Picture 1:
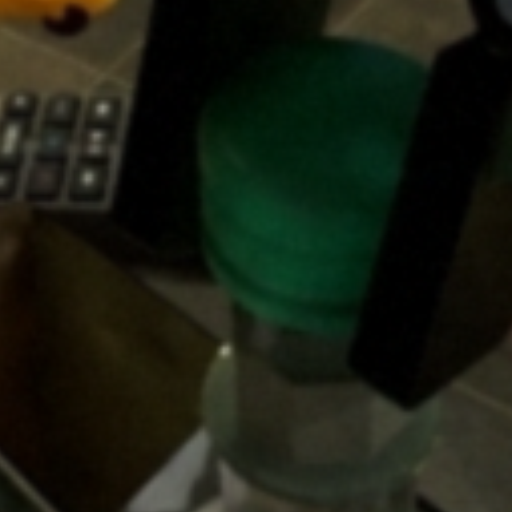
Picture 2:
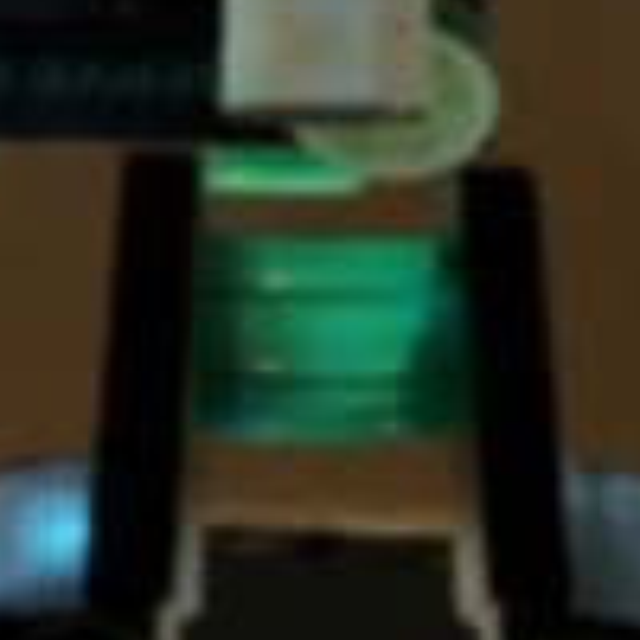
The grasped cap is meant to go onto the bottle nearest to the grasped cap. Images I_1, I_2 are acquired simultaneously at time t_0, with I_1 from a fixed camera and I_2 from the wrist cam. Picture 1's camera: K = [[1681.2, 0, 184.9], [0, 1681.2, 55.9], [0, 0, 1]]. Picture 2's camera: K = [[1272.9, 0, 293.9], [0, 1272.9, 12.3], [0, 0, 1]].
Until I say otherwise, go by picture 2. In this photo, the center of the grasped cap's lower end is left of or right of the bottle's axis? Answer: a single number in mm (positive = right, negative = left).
0.4

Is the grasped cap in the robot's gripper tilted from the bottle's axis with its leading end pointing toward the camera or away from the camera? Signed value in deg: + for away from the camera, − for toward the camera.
-1
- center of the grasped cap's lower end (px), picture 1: (329, 236)
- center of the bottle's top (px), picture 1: (324, 311)
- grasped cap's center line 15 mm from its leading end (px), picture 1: (333, 129)
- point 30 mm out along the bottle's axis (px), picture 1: (331, 98)
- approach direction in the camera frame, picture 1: [0.03, 0.77, 0.64]
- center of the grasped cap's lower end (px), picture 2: (326, 238)
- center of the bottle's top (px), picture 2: (324, 115)
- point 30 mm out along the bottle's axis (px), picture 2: (318, 443)
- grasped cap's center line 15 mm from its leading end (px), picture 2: (325, 404)
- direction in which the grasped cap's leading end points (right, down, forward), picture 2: [0.01, -0.98, 0.19]
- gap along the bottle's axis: 11.6 mm
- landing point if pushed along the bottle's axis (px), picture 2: (328, 115)
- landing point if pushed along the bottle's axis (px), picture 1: (327, 313)
